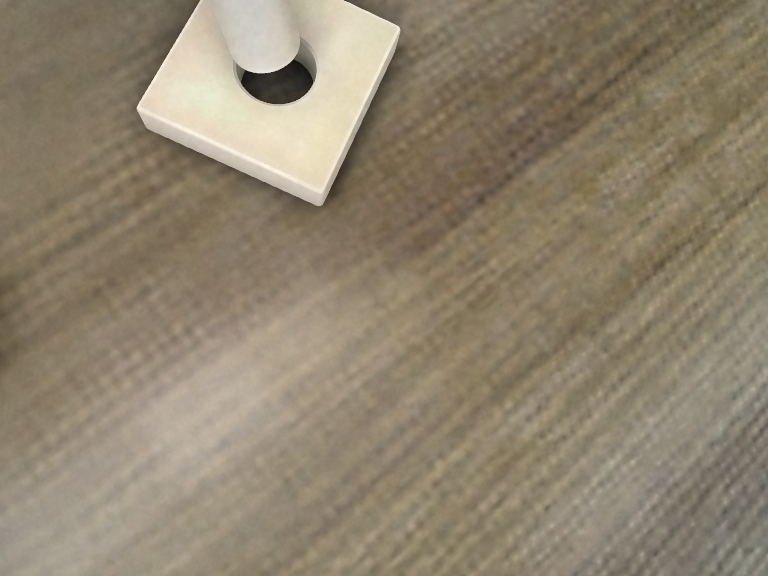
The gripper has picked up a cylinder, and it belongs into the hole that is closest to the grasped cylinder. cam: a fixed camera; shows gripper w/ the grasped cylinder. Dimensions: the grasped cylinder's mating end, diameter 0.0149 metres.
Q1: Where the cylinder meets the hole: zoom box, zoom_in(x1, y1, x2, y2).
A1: zoom_in(170, 0, 340, 170)
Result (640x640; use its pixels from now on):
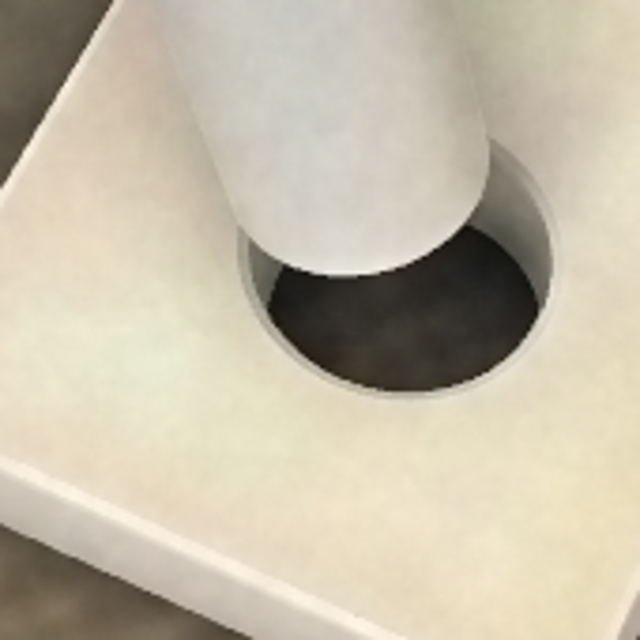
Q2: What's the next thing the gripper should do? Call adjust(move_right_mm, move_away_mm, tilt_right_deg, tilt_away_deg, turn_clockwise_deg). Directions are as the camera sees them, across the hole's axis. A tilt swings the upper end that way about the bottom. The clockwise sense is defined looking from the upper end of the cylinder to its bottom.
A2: adjust(2.0, -2.0, 10, -10, 0)
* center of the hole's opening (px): (401, 252)
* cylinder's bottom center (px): (360, 171)
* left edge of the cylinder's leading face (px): (229, 189)
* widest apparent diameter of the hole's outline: 300 px
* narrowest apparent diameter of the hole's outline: 264 px
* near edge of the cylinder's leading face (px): (363, 278)
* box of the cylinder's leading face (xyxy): [229, 68, 490, 278]
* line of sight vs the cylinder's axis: 44°
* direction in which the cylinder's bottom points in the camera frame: [0.05, 0.34, 0.94]
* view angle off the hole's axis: 32°
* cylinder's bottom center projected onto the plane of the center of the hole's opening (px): (364, 221)
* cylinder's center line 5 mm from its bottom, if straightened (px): (355, 116)
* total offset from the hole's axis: 3 mm
